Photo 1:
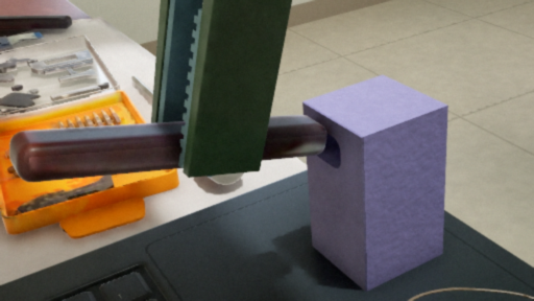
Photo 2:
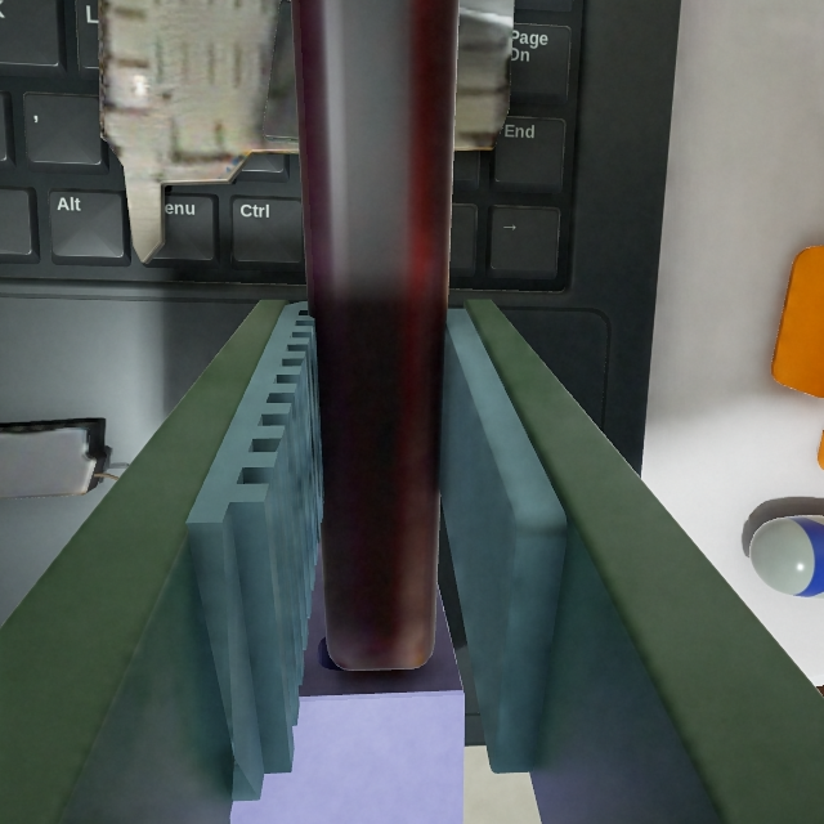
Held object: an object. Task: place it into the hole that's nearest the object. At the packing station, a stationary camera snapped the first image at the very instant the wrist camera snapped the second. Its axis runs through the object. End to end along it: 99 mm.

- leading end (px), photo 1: [317, 134]
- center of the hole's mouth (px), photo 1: [325, 147]
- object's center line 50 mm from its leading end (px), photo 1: [181, 144]
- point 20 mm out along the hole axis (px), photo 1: [275, 166]
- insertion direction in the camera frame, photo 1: [0.86, -0.31, 0.41]
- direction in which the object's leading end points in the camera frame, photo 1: [0.85, -0.07, 0.52]
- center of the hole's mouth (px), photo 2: [370, 648]
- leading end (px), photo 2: [381, 653]
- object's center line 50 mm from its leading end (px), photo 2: [379, 342]
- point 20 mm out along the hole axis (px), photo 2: [369, 530]
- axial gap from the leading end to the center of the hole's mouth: 2 mm
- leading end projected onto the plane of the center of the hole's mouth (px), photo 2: [381, 666]
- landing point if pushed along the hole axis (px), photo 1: [322, 132]
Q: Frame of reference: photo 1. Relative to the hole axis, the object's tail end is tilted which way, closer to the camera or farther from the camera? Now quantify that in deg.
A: closer, 8 deg
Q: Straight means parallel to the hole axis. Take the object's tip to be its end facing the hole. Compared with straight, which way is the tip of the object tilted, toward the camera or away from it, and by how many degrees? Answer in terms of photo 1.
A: Away from the camera, 8°
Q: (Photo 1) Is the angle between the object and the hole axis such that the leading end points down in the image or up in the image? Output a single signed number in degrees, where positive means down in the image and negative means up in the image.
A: 12
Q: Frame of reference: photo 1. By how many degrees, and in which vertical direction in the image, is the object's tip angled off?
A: 12° down
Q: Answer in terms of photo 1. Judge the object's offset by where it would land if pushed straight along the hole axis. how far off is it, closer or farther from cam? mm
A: closer, 1 mm
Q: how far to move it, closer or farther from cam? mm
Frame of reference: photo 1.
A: farther, 1 mm
